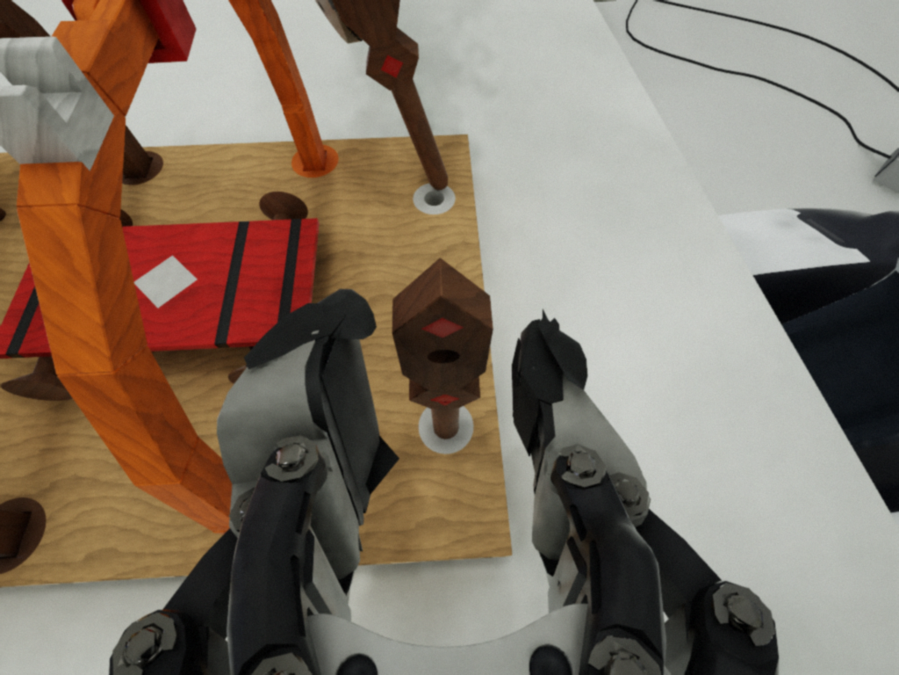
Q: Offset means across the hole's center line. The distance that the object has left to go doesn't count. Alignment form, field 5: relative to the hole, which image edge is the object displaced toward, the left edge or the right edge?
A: Right edge
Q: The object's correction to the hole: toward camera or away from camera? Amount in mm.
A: Toward camera, 7 mm.
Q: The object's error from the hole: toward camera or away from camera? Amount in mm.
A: Away from camera, 7 mm.
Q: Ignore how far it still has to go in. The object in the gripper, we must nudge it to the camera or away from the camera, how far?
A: To the camera, 7 mm.
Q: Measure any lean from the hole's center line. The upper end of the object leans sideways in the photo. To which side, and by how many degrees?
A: Left, 15°
